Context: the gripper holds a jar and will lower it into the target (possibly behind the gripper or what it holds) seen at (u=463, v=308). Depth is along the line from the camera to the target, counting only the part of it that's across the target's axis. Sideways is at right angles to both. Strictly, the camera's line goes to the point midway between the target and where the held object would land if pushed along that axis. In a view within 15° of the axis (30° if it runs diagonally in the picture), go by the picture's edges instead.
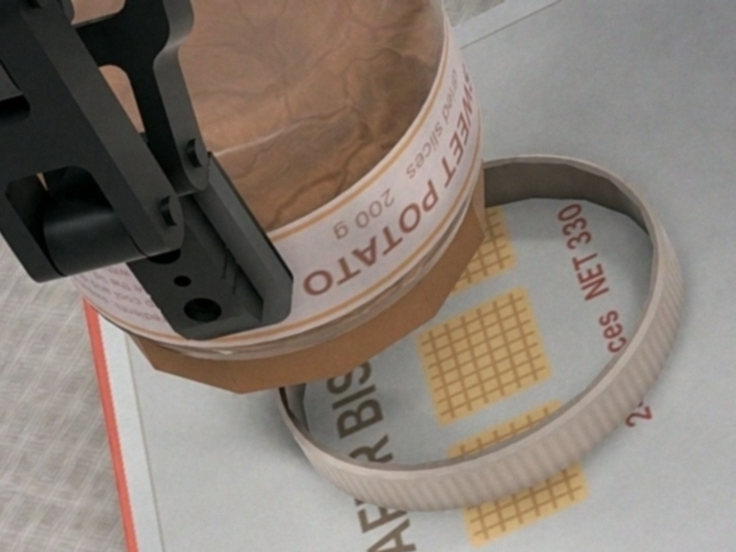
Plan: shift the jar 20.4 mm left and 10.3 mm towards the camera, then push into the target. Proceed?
No. That move goes the wrong way. Tilt the jar's top 5° left and 7° away from the camera, pivoting on its leading end. Move the jar 20.4 mm right and 10.3 mm towards the camera. Then push it straight in.

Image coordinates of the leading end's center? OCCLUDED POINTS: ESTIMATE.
(295, 235)

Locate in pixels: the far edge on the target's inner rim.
(397, 201)

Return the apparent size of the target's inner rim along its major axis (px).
402

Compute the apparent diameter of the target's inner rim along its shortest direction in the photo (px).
260

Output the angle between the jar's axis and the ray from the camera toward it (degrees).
45

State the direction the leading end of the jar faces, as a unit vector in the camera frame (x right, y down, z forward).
[0.27, 0.62, 0.73]

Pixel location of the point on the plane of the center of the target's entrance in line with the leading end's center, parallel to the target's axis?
(355, 332)

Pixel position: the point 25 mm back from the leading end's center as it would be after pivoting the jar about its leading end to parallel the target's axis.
(239, 143)

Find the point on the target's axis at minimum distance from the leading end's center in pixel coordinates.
(406, 208)
